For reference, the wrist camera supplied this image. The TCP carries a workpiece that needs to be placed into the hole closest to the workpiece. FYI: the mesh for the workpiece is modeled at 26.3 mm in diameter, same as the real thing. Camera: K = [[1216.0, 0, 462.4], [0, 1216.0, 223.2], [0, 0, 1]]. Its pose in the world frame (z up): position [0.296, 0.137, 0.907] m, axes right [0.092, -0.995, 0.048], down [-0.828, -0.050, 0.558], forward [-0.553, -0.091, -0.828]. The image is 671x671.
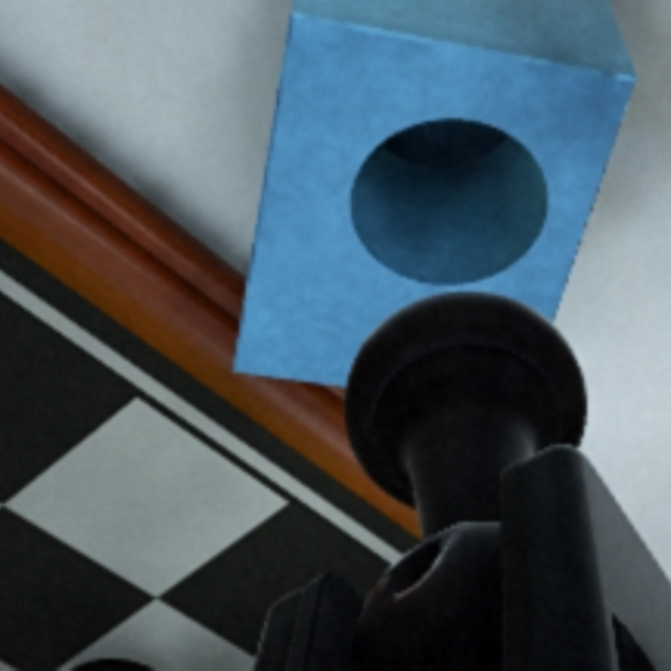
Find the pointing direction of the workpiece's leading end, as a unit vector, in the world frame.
[-0.19, -0.03, -0.98]
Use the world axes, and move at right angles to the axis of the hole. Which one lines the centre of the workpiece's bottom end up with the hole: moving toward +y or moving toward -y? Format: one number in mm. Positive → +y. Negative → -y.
0
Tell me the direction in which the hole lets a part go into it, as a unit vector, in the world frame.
[0.00, 0.00, -1.00]
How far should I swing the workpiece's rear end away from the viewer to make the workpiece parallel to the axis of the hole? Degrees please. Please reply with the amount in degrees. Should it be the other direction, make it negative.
11.3
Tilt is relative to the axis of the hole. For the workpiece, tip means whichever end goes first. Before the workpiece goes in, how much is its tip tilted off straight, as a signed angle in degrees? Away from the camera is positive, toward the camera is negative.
+11.3°
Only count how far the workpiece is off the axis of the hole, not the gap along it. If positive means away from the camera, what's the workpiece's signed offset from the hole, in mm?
-4 mm
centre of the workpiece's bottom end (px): [464, 392]
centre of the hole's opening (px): [449, 205]
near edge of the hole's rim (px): [443, 119]
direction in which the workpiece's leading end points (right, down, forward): [-0.04, -0.38, 0.92]
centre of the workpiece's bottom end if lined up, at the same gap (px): [464, 422]
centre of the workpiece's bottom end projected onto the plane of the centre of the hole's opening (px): [449, 179]
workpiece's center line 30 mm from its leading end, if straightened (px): [480, 618]
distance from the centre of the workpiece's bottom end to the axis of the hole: 4 mm
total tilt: 11.3°
